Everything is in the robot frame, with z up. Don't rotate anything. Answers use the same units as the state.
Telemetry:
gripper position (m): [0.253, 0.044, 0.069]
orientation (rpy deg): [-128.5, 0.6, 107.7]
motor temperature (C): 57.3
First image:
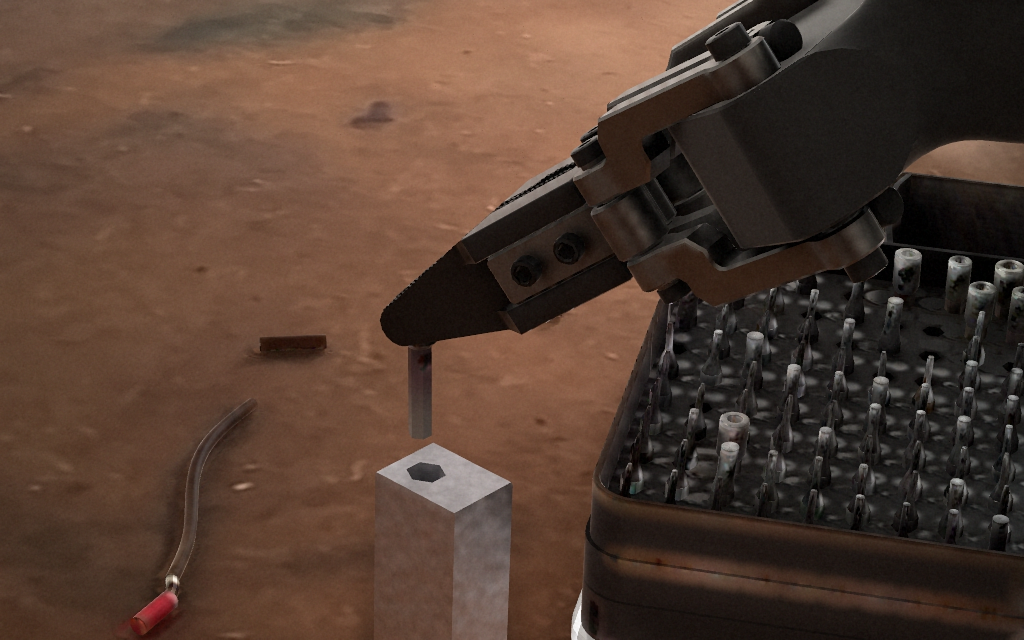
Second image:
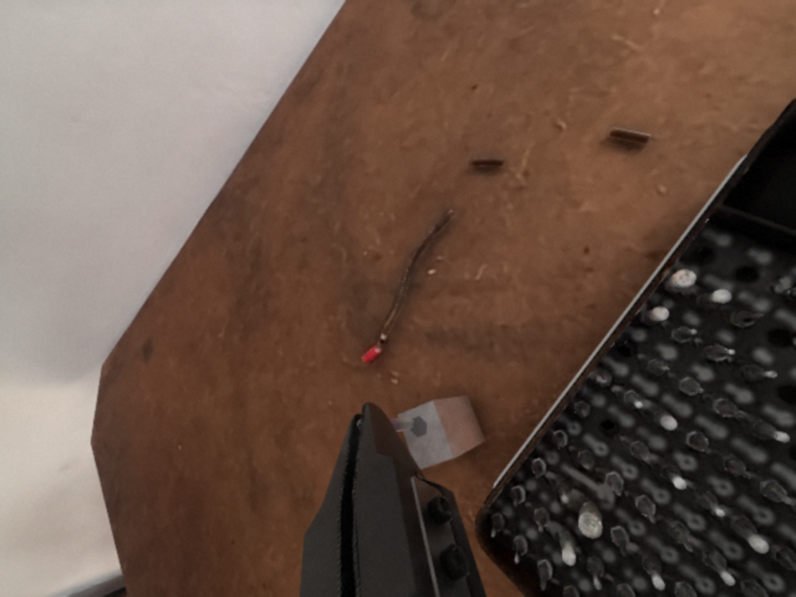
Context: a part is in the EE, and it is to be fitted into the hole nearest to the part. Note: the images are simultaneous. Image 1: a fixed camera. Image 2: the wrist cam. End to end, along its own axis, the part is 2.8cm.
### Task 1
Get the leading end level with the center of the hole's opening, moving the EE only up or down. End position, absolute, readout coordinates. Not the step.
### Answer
[0.253, 0.044, 0.061]
